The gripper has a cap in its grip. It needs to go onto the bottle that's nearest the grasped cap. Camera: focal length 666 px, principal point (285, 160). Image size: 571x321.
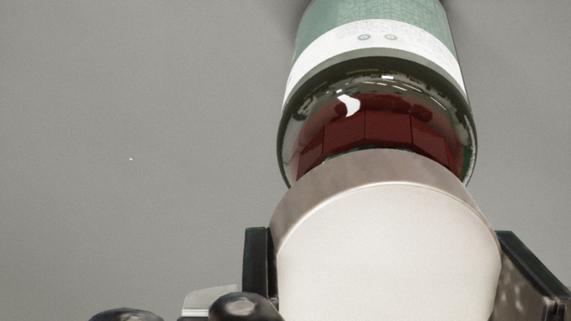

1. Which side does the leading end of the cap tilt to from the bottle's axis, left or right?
Left

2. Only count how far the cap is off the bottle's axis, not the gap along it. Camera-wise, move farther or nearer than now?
Farther

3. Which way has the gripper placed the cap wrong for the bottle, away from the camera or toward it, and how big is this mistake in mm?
Toward the camera, 6.1 mm.

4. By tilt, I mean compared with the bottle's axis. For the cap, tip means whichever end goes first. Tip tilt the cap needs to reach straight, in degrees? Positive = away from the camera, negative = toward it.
-9°

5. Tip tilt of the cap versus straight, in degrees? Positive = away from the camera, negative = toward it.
+9°

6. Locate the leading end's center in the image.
(373, 246)

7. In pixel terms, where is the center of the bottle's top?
(376, 209)

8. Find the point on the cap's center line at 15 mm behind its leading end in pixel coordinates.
(383, 281)

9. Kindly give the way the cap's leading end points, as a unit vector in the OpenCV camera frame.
[-0.04, -0.42, 0.90]

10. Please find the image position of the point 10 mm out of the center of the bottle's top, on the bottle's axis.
(376, 232)

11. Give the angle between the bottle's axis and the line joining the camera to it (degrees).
39 degrees

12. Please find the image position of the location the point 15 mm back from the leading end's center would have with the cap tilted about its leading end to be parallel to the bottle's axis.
(373, 289)

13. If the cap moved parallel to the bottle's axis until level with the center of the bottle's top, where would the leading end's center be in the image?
(372, 192)
